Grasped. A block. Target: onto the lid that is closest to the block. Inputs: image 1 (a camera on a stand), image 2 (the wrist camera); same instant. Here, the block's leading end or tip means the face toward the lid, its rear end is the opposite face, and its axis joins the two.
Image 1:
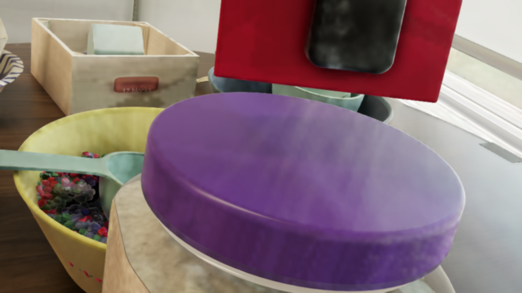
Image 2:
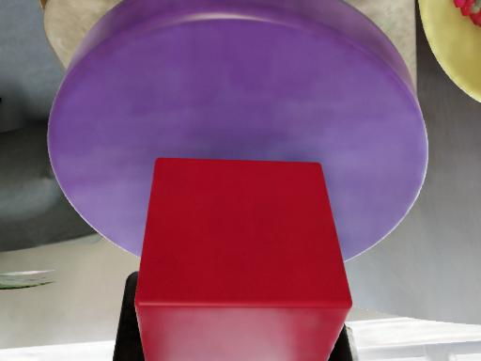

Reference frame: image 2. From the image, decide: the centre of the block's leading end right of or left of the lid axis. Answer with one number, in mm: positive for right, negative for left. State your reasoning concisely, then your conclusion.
Leading end at (230, 258), lid at (236, 188)
Gap along the axis ≈ 21.7 mm
Pushed straight on, it lands at (235, 183)
Its miss has a component of 1.7 px left
Scale that way ≈ 3.99 px/mm
Offset = 1.7 / 3.99 = 0.4 mm
So: -0.4
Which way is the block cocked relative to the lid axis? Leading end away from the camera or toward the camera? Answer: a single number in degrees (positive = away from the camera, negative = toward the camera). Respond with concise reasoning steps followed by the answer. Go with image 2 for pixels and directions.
If it were straight, the block would be seen about 57° from end-on
It's seen about 55° from end-on
Its rear end leans 57 - 55 = 2° toward the camera, so its leading end points away from the camera
So: 2
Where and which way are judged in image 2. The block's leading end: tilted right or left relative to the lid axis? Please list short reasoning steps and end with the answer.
Leading end at (230, 258)
20 mm back along its center line: (232, 346)
If it were straight, that would be at (225, 348)
The difference has a component of 7.2 px right
At about 5.31 px/mm, that's 7.2 / 5.31 = 1.4 mm
Its rear end leans asin(1.4 / 20) = 4° that way, so its leading end points left
So: left
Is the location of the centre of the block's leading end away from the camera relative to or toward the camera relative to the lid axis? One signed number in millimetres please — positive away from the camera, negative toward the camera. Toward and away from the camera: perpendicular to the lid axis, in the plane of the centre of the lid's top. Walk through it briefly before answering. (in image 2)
Image 2: leading end at (230, 258), lid at (236, 188)
Image 1: leading end at (319, 77), lid at (308, 146)
Let g be the gap along the axis, d the offset away from image 2's camera, and s the offset to the right in image 2
s ≈ -0.4 mm
In image 2 it looks 15.3 mm out along the axis: 0.75 g + 0.66 d = 15.3
In image 1 it looks -1.5 mm across the axis (right is positive): 0.98 d - 0.22 s = -1.5
Solving: g = 21.8 mm, d = -1.6 mm
So: -1.6
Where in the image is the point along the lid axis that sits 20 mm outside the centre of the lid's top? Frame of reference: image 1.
(324, 84)
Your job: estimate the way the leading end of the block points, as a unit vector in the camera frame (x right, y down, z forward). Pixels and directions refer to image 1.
[-0.13, 0.93, 0.35]
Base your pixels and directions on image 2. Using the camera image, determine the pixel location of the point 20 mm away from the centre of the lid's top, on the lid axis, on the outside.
(232, 255)
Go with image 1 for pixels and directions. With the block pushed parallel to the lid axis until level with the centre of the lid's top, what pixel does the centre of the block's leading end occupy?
(303, 146)
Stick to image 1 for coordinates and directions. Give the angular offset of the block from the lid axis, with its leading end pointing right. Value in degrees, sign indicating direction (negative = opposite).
4
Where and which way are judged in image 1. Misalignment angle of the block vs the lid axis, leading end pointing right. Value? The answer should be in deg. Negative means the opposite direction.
4
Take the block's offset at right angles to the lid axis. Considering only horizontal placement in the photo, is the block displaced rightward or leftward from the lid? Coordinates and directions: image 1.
It's displaced leftward.
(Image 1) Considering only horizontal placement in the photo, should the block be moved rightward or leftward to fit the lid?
It should be moved rightward.
